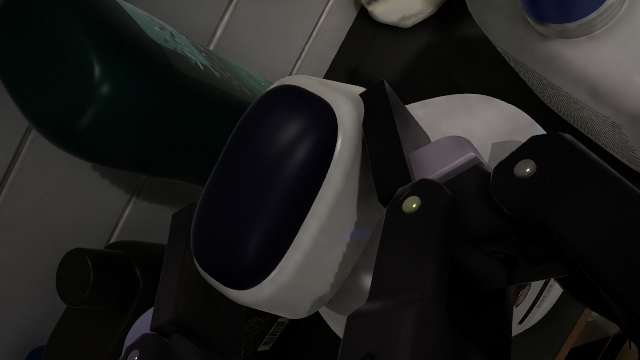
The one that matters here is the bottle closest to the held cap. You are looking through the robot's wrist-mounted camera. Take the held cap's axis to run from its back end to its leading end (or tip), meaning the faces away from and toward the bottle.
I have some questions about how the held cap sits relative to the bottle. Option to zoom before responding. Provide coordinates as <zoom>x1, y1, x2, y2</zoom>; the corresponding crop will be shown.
<zoom>150, 0, 510, 360</zoom>
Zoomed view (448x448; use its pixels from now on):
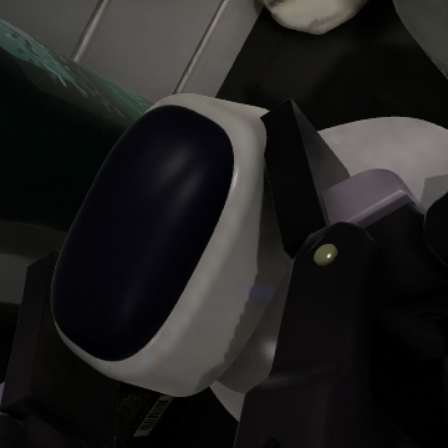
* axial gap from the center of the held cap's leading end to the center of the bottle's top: 26.4 mm
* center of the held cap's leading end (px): [211, 250]
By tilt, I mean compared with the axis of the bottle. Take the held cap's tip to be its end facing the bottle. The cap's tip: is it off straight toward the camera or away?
Away, by 2°.
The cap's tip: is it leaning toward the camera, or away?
away
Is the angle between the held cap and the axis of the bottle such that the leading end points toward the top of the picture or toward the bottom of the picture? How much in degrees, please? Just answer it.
up, 1 degree
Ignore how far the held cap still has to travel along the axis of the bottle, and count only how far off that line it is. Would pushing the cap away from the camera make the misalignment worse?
Yes
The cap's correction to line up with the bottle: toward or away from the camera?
Toward
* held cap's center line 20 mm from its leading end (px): [159, 237]
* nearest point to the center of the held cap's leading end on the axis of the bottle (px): [220, 246]
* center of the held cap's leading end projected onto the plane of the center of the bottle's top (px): [268, 266]
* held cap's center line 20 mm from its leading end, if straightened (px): [156, 234]
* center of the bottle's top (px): [276, 263]
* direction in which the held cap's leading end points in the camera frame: [0.45, 0.14, 0.88]
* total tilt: 3 degrees
